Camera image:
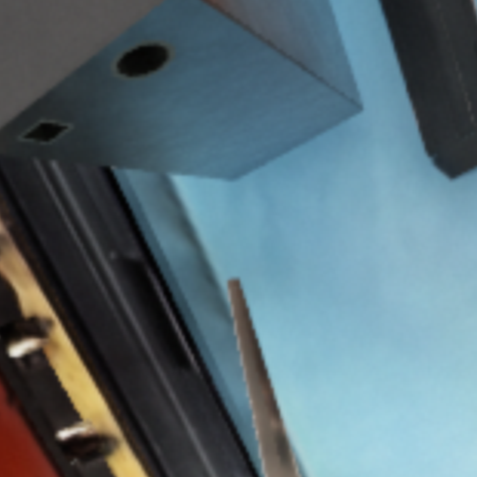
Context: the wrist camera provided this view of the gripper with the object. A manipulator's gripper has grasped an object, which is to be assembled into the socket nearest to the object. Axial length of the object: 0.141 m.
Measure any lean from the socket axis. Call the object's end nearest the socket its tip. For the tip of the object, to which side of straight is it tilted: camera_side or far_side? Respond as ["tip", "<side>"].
["tip", "far_side"]

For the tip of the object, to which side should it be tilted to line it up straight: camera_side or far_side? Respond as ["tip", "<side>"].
["tip", "camera_side"]

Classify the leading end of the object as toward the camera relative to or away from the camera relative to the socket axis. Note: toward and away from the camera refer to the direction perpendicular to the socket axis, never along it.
Away

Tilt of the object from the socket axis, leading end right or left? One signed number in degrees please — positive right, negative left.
9

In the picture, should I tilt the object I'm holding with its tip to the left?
Yes

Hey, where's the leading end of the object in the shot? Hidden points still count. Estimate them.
[232, 280]

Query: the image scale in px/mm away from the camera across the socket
4.1

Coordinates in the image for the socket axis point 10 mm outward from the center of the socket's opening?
[178, 143]

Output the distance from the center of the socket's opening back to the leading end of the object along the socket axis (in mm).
28.2 mm

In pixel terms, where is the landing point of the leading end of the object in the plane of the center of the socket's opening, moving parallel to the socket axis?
[143, 68]

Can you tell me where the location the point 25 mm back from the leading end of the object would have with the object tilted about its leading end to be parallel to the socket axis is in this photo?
[297, 433]

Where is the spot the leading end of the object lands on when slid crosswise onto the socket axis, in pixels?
[234, 278]
